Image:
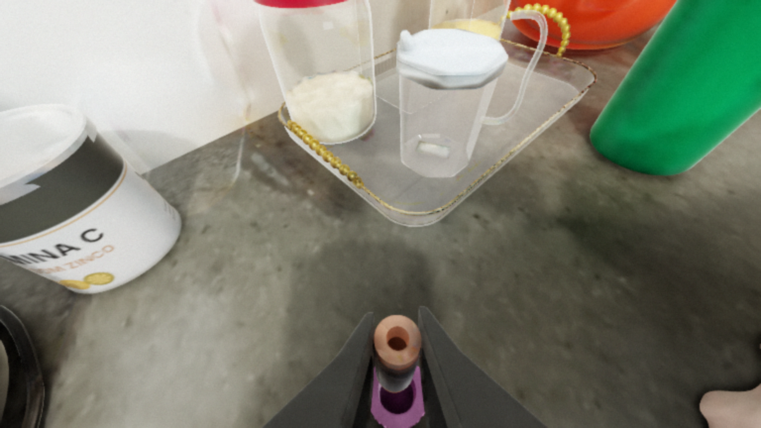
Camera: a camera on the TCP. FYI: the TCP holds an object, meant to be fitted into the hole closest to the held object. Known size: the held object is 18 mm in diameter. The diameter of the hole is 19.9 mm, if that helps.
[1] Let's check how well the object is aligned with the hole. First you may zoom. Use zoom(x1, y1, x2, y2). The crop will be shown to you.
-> zoom(350, 308, 470, 428)
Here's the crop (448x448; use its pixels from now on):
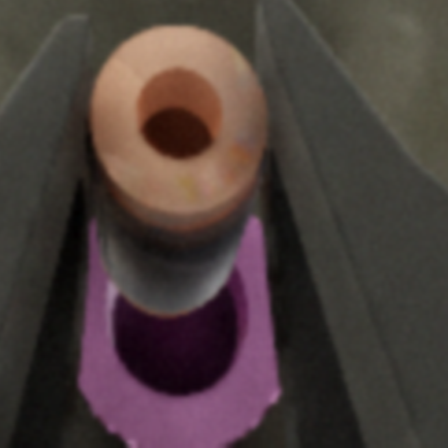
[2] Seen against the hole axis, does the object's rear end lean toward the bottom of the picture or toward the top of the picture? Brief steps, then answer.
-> Lower end at [165, 245]
50 mm back along its center line: [176, 136]
If it were straight, that would be at [167, 166]
The difference has a component of 29.9 px toward the top of the picture
At about 11.25 px/mm, that's 29.9 / 11.25 = 2.7 mm
Its rear end leans asin(2.7 / 50) = 3° that way, so its lower end points toward the bottom of the picture
So: Up
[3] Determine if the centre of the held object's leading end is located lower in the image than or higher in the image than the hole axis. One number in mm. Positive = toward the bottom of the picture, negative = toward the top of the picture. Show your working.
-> Lower end at [165, 245], hole at [176, 308]
Gap along the axis ≈ 11.2 mm
Pushed straight in, it lands at [165, 257]
Its miss has a component of 51.1 px toward the top of the picture
Scale that way ≈ 8.26 px/mm
Offset = 51.1 / 8.26 = 6.2 mm
So: -6.2
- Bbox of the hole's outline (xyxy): [105, 227, 247, 396]
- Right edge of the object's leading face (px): [226, 245]
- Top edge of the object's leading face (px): [163, 178]
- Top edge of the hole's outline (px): [174, 226]
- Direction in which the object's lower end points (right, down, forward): [0.02, 0.66, 0.75]
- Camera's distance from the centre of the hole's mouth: 17.0 cm
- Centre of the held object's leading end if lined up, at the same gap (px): [177, 299]
